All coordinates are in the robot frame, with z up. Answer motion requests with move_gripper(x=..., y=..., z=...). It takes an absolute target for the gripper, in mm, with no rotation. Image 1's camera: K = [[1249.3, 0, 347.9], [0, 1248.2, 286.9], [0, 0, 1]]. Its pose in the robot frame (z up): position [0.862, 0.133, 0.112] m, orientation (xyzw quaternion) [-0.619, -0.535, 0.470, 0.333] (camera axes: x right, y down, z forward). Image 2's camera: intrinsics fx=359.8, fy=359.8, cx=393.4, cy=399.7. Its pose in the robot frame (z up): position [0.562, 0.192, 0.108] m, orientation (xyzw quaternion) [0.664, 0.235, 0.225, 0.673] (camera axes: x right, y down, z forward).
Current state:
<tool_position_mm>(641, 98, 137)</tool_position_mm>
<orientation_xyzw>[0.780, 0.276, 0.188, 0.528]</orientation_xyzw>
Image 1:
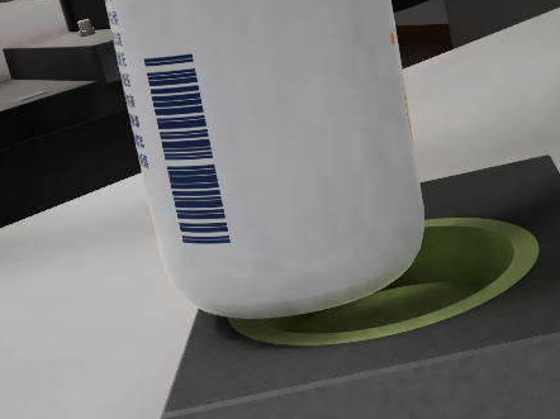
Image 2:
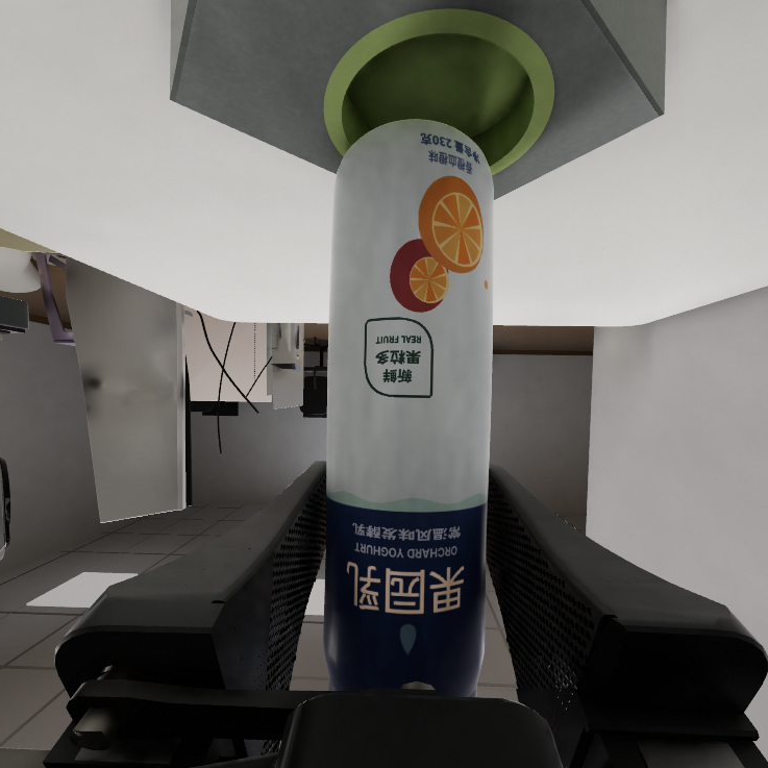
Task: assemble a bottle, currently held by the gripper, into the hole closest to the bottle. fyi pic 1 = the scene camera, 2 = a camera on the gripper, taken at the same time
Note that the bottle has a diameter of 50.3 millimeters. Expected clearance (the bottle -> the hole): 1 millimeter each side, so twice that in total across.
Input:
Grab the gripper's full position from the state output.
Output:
(641, 98, 137)

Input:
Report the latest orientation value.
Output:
[0.780, 0.276, 0.188, 0.528]
